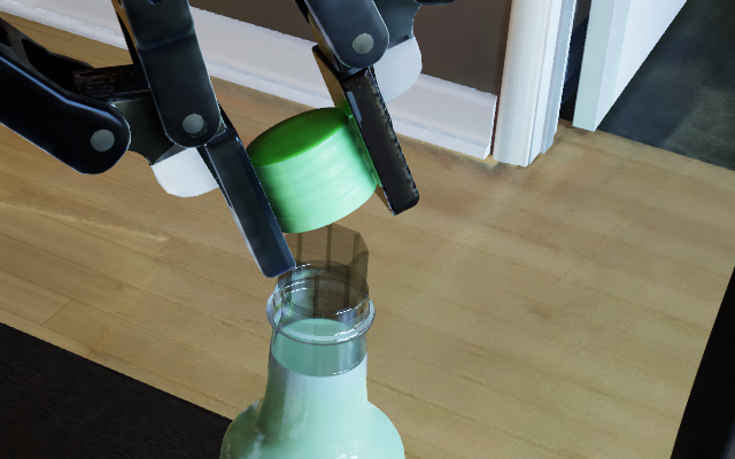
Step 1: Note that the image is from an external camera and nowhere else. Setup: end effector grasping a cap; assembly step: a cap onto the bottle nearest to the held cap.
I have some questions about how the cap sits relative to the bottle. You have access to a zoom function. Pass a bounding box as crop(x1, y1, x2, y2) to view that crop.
crop(210, 100, 450, 340)
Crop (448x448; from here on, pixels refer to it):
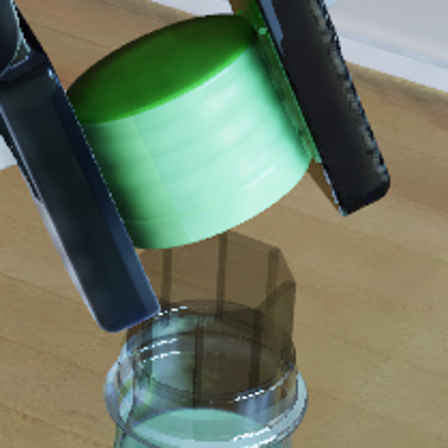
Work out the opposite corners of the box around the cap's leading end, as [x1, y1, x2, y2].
[116, 135, 312, 250]
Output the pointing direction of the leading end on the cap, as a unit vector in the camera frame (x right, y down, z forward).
[0.38, 0.84, 0.40]
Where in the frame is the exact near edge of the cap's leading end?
[205, 239]
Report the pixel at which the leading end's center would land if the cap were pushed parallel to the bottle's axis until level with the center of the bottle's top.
[210, 273]
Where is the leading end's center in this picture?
[214, 191]
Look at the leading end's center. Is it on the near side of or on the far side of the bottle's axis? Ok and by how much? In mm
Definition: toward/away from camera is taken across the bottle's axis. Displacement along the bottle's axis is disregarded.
0 mm
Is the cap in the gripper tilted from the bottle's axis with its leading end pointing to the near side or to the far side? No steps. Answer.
Near side
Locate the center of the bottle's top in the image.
[212, 273]
